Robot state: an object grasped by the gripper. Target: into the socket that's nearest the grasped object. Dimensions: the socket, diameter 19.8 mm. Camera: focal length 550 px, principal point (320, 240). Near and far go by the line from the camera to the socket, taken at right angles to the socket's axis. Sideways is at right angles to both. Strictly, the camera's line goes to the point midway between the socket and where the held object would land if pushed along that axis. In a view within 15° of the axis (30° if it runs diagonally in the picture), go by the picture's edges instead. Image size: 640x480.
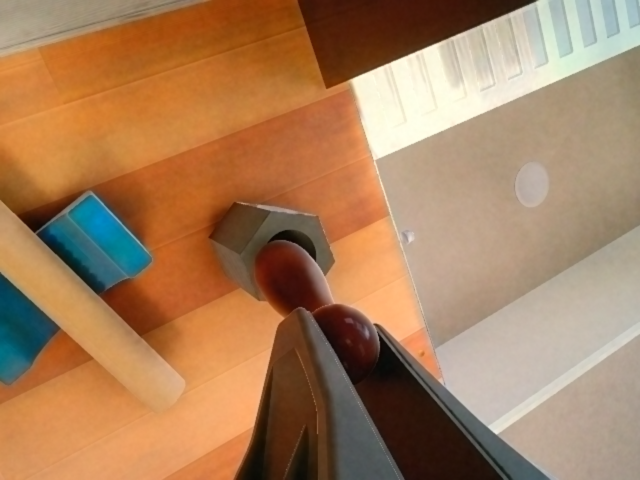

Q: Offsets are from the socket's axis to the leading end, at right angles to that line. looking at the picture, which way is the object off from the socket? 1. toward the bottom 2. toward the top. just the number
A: 1
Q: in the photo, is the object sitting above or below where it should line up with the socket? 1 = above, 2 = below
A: 2
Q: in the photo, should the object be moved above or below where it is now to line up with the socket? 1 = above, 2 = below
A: 1
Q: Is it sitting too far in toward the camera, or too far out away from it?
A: Too far in toward the camera
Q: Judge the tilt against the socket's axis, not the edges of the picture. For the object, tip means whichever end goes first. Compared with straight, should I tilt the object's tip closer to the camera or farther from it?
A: Closer to the camera.
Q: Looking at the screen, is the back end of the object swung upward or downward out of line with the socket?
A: downward
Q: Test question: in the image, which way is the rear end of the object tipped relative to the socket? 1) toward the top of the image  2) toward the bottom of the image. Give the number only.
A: 2
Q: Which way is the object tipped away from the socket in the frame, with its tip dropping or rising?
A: rising
